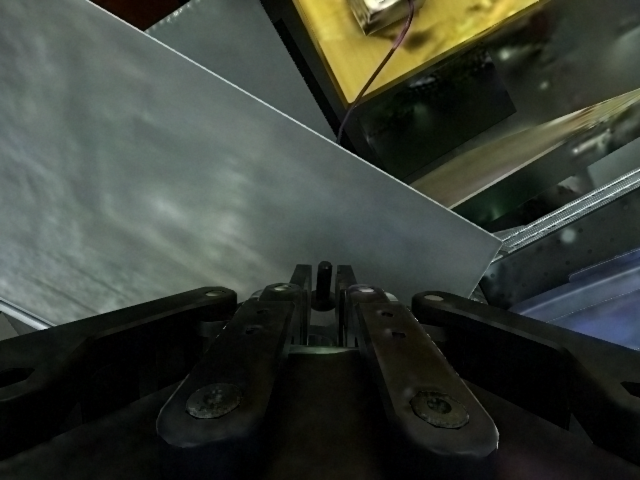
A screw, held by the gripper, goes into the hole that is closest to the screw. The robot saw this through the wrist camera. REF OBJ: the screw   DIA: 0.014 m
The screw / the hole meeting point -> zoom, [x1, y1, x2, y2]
[260, 230, 400, 370]
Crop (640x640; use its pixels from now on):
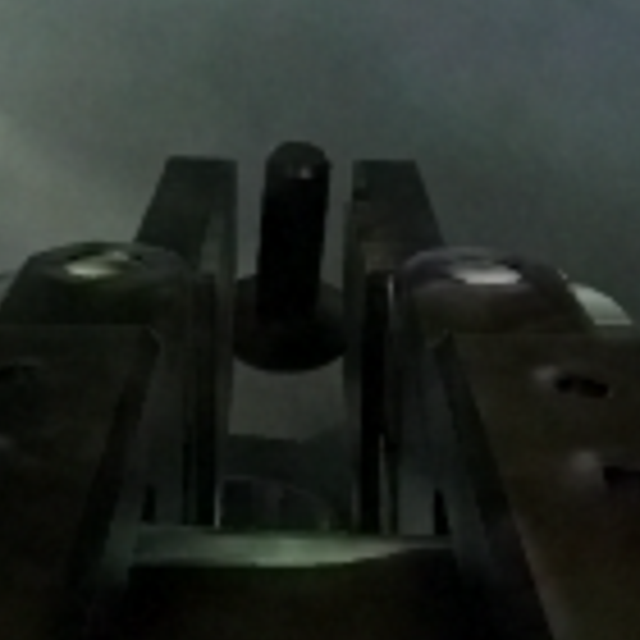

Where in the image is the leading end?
(282, 350)

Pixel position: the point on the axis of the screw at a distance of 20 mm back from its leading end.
(296, 169)

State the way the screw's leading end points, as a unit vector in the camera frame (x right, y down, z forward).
[-0.06, 0.91, 0.41]

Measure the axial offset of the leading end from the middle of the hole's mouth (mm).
16.9 mm

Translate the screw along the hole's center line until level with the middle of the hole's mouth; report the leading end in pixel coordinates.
(269, 517)

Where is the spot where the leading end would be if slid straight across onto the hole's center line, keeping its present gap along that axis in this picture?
(257, 349)

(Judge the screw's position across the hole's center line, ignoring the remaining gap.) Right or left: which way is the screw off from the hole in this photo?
It's off to the right.

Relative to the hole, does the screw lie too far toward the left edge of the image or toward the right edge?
It lies too far toward the right edge.

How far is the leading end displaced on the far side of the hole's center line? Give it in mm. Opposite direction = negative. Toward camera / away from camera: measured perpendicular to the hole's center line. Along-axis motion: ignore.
0.2

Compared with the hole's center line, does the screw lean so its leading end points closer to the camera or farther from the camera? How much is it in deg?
farther, 18 deg
